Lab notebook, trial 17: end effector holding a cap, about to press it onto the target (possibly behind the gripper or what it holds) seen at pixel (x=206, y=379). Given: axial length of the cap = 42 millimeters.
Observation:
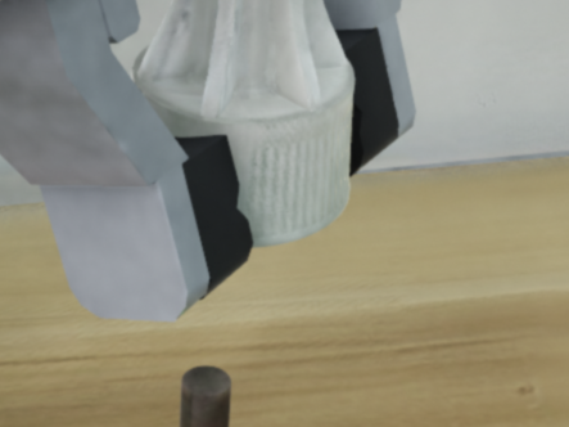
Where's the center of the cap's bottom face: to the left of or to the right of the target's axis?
Right

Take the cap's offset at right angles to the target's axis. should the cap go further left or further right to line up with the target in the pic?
further left

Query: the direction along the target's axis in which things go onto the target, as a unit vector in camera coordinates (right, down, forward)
[-0.06, 0.87, 0.48]

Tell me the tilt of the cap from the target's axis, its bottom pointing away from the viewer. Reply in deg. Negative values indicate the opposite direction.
0

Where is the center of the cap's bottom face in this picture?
(237, 189)

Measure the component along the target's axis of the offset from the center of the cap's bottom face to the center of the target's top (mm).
31.2 mm

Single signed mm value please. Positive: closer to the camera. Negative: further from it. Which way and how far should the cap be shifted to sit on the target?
-1.2

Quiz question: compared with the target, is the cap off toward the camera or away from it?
Toward it

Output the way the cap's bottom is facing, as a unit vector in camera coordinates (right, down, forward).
[-0.06, 0.88, 0.48]

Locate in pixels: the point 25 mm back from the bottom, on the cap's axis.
(246, 13)
